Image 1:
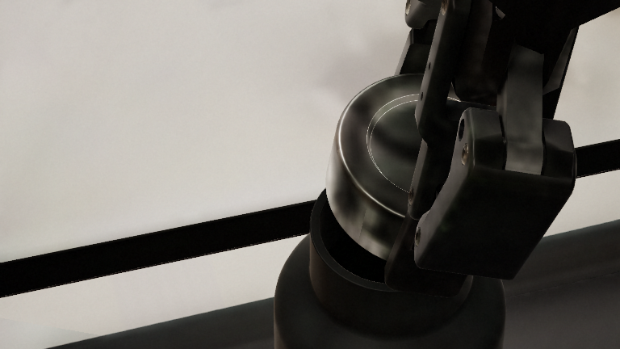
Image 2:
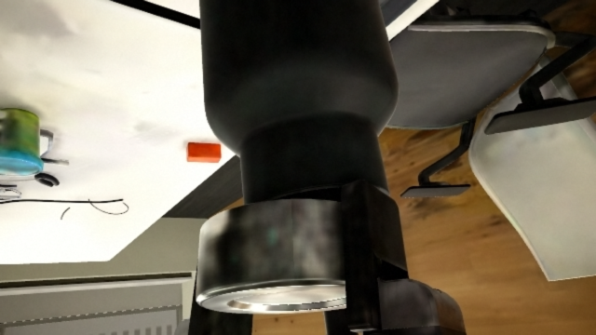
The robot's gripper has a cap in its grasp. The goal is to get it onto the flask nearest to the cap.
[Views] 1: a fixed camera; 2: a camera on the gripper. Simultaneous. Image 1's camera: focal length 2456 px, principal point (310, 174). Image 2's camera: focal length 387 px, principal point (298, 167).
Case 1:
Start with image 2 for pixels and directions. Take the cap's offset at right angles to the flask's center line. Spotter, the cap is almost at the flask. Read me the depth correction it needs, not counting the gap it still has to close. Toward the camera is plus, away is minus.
-2.7 mm
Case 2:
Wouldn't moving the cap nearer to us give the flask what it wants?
No
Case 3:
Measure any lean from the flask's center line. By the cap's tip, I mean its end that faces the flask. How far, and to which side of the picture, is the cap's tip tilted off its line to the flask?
4° to the right
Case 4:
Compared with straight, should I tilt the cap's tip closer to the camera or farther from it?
Closer to the camera.
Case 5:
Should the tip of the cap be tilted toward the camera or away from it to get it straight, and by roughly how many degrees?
Toward the camera, 7°
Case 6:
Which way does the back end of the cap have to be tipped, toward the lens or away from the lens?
Away from the lens
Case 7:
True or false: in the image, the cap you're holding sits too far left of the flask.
True
